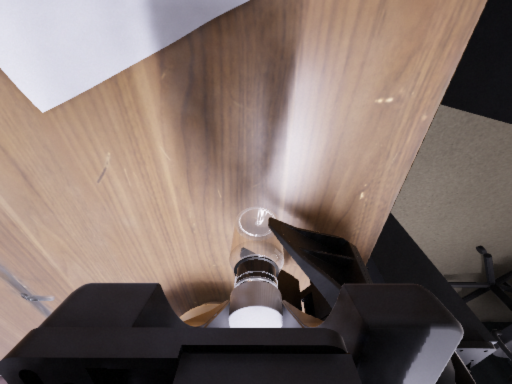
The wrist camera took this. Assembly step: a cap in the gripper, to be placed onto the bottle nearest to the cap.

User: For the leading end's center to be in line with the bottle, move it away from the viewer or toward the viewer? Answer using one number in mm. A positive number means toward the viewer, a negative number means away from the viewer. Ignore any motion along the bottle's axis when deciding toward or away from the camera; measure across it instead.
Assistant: 0.4
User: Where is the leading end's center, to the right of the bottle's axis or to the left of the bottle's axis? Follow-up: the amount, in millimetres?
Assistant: Right, 0.7 mm
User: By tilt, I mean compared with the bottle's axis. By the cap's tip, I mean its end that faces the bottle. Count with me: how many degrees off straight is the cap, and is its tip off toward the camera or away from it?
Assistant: 3.1 degrees, away from the camera.
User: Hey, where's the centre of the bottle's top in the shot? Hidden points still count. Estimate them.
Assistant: x=256, y=291
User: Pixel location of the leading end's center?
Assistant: x=257, y=297
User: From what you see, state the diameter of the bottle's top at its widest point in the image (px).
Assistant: 44 px
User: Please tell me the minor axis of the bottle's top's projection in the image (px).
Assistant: 25 px
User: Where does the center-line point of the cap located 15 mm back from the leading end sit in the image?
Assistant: x=257, y=318
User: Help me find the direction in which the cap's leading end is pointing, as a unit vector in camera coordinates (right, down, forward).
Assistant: [0.00, -0.50, 0.86]
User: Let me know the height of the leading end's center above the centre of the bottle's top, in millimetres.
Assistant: 3.8 mm
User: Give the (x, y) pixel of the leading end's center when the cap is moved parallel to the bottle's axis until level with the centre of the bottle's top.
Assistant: x=257, y=292
